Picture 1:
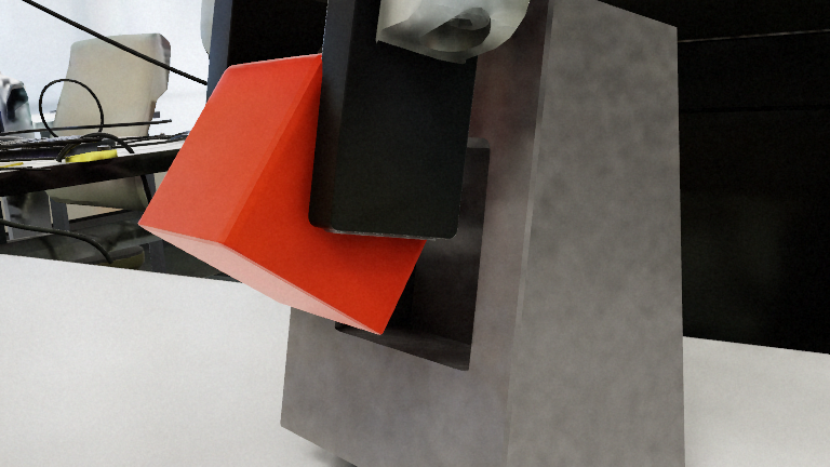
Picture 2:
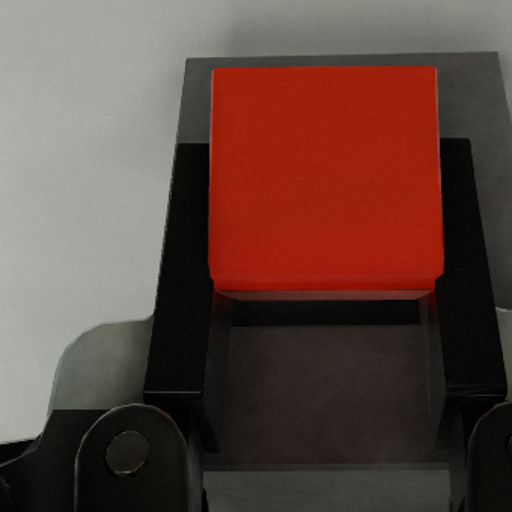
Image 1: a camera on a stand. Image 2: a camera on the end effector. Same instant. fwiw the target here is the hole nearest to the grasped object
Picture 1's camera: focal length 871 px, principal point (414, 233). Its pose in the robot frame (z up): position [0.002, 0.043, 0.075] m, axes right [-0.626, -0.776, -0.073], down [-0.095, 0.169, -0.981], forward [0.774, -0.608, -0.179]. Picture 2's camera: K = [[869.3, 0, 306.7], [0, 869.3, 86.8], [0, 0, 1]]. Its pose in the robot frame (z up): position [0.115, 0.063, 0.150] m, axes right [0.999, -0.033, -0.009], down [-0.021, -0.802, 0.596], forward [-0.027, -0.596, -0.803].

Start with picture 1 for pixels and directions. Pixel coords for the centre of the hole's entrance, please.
(405, 243)

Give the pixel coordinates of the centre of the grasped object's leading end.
(369, 237)

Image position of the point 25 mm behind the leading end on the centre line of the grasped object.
(247, 156)

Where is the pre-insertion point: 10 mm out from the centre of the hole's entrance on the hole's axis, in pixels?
(355, 241)

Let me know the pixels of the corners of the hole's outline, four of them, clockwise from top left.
(352, 135), (492, 137), (468, 373), (334, 329)

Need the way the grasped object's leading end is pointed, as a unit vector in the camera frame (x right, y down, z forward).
[0.67, 0.46, 0.58]

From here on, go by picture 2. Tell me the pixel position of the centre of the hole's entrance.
(324, 227)

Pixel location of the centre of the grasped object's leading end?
(325, 206)

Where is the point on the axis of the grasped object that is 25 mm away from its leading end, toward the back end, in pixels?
(326, 180)

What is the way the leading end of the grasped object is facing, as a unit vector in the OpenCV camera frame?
[0.02, 0.27, 0.96]

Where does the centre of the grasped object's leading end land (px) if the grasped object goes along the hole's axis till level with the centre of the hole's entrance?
(326, 230)

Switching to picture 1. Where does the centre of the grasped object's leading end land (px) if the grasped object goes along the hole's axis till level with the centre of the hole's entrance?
(404, 239)

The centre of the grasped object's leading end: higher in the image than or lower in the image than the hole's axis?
Higher

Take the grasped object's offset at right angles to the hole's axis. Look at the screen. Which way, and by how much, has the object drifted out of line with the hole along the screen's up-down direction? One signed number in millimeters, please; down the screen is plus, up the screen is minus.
-1 mm

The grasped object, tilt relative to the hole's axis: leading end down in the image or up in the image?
Down

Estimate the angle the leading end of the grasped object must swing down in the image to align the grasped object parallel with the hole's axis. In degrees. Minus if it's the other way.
-25

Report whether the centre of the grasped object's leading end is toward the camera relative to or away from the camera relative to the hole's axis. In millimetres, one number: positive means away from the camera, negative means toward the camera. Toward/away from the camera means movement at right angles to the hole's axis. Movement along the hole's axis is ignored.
0

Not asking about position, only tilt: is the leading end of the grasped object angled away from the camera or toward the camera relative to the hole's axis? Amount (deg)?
Away, 1°
